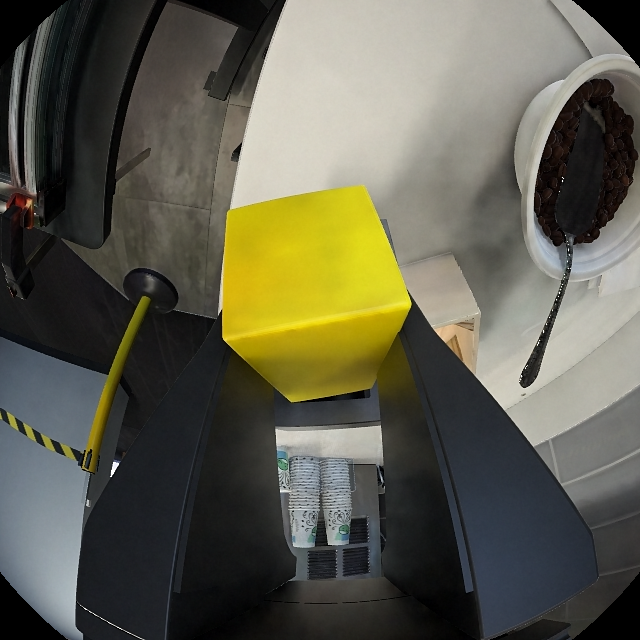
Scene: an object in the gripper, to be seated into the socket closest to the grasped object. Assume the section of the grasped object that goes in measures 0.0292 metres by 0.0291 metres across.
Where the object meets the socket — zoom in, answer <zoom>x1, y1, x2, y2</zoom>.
<zoom>230, 170, 480, 420</zoom>
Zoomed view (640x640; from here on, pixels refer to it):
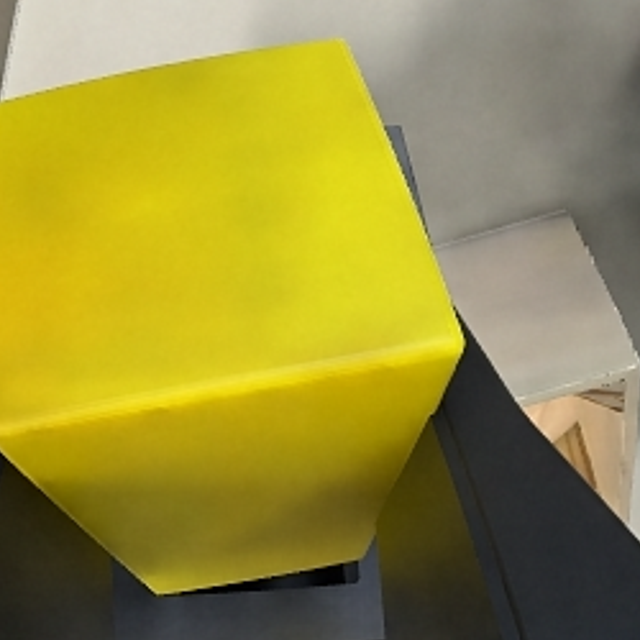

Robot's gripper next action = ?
Roll the object 6.4 degrees clockwise, as seen from its tail end. Then guide it straight in.

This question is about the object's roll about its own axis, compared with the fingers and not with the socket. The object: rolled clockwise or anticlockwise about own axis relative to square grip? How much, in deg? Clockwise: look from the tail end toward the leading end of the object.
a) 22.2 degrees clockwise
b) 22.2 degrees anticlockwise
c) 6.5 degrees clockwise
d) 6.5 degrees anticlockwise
d
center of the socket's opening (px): (249, 491)
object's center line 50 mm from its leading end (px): (198, 282)
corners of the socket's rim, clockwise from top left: (148, 406), (340, 391), (360, 583), (151, 596)
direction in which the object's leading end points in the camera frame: [0.09, 0.43, 0.90]
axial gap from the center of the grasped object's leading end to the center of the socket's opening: 7.1 mm
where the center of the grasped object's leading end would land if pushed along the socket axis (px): (246, 493)
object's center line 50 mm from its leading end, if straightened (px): (198, 290)
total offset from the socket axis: 0.5 mm
